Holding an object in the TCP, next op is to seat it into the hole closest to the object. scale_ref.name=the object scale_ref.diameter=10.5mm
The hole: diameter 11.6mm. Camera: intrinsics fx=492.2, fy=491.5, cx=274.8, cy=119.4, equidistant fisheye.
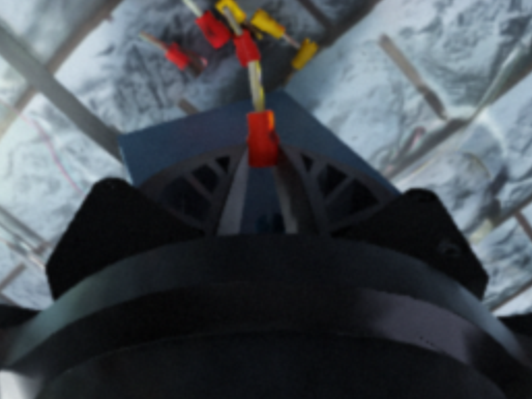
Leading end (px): (265, 163)
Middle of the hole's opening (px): (271, 224)
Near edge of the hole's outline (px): (272, 236)
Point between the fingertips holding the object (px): (262, 137)
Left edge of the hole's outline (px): (254, 226)
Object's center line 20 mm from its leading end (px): (259, 101)
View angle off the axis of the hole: 48°
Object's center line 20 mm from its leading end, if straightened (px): (259, 108)
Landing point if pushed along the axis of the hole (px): (270, 219)

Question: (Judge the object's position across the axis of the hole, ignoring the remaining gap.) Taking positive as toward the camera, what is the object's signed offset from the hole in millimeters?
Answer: -2.8 mm

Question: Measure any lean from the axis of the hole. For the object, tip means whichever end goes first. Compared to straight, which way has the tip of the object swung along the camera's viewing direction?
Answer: Toward the camera

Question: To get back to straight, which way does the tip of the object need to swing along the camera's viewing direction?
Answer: Away from the camera

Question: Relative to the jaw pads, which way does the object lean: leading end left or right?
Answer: Right
